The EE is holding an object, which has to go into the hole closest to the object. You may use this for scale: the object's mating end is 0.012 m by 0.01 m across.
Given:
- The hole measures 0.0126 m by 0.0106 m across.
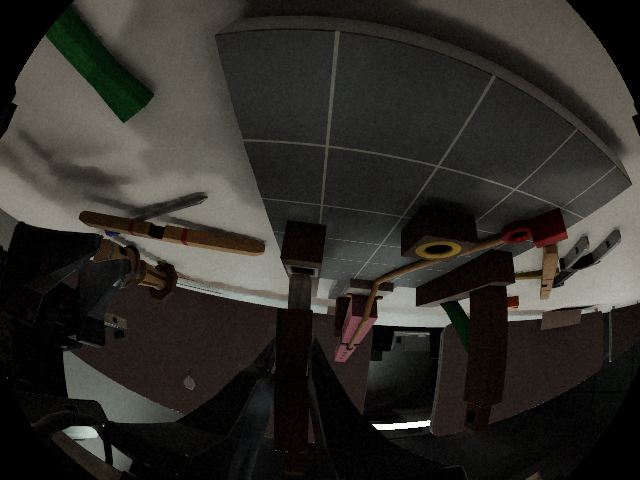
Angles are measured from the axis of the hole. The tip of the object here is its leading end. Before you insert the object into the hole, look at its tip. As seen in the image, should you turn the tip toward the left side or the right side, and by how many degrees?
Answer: The right side, 5 degrees
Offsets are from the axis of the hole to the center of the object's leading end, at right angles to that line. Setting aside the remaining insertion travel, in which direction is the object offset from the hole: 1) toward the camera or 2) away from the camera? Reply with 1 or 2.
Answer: 1
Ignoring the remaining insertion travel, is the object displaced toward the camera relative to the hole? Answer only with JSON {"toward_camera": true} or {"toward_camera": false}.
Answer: {"toward_camera": true}
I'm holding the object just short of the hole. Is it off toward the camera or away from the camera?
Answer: It's off toward the camera.
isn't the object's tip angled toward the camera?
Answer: yes
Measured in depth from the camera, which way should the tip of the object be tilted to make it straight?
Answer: Away from the camera
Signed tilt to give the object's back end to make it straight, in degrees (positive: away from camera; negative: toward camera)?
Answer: -3°
